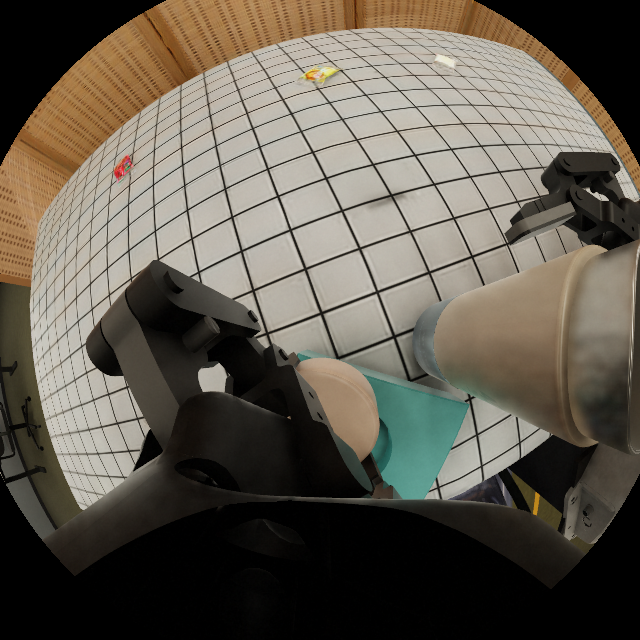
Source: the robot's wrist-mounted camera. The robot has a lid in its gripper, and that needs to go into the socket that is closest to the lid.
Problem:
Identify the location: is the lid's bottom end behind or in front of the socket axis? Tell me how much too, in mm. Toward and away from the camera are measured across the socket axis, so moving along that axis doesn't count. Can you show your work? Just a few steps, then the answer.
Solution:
Leading end at (323, 408), socket at (342, 450)
Gap along the axis ≈ 8.8 mm
Pushed straight in, it lands at (324, 404)
Its miss has a component of 43.5 px toward the viewer
Scale that way ≈ 1.39 px/mm
Offset = 43.5 / 1.39 = 31.3 mm
Answer: in front, 31.3 mm
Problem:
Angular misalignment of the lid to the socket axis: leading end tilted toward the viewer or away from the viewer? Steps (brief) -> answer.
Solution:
If it were straight, the lid would be seen about 18° from end-on
It's seen about 26° from end-on
Its rear end leans 26 - 18 = 8° away from the viewer, so its leading end points toward the viewer
Answer: toward
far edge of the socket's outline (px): (334, 488)
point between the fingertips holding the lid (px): (318, 414)
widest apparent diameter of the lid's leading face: 104 px
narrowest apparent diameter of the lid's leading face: 92 px
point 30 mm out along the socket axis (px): (340, 473)
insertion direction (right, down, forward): [0.11, 0.06, 0.99]
